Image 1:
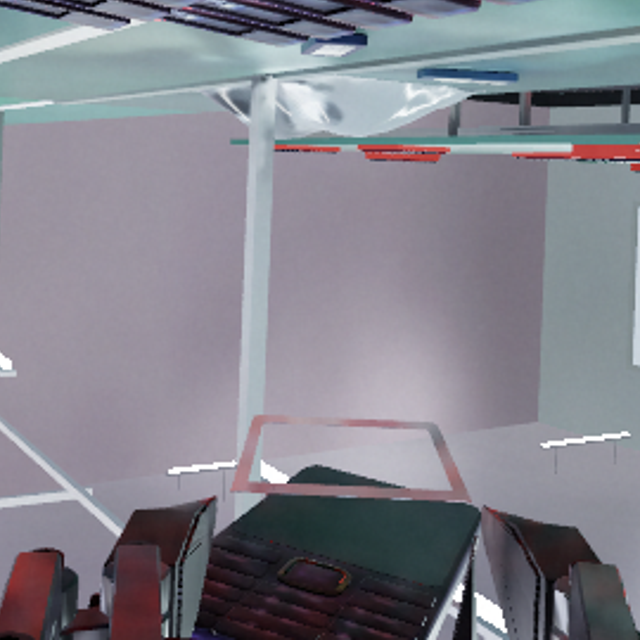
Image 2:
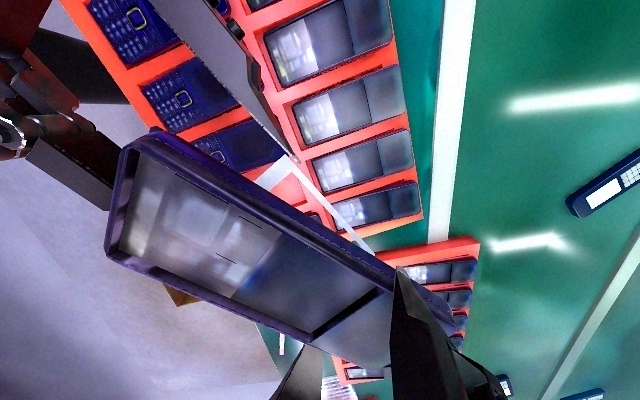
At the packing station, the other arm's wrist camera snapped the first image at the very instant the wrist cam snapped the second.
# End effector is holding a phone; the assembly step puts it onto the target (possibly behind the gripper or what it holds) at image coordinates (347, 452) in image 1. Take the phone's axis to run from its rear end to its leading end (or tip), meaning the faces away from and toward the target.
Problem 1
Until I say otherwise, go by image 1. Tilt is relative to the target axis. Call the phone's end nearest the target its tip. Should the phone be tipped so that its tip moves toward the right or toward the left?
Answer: Its tip should move toward the left.
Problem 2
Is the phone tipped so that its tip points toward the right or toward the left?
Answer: Its tip points toward the right.
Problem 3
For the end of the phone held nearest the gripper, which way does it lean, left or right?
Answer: left
